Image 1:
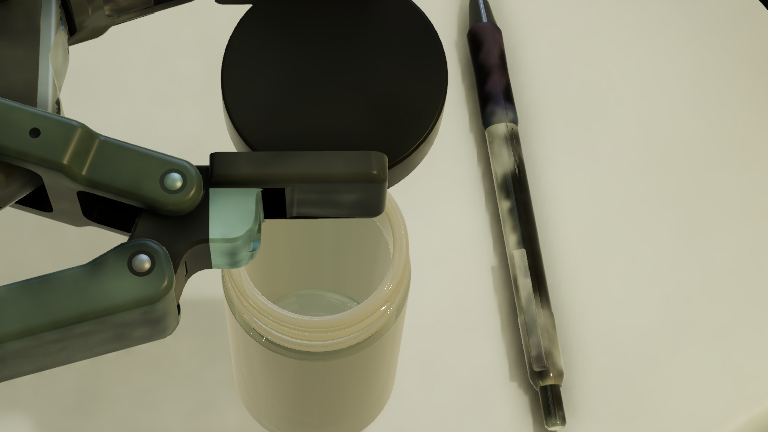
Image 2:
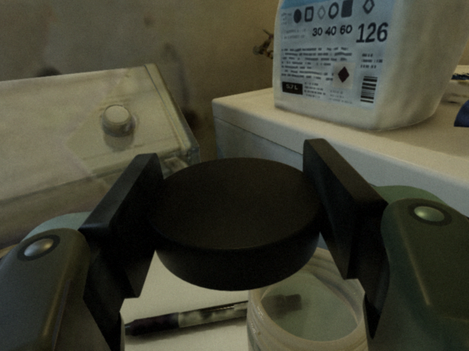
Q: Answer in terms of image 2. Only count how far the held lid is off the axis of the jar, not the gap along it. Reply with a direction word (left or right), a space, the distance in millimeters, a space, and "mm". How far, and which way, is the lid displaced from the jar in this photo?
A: left 24.7 mm

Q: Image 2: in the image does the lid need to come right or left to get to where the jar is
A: right

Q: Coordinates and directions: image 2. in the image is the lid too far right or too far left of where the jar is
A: too far left
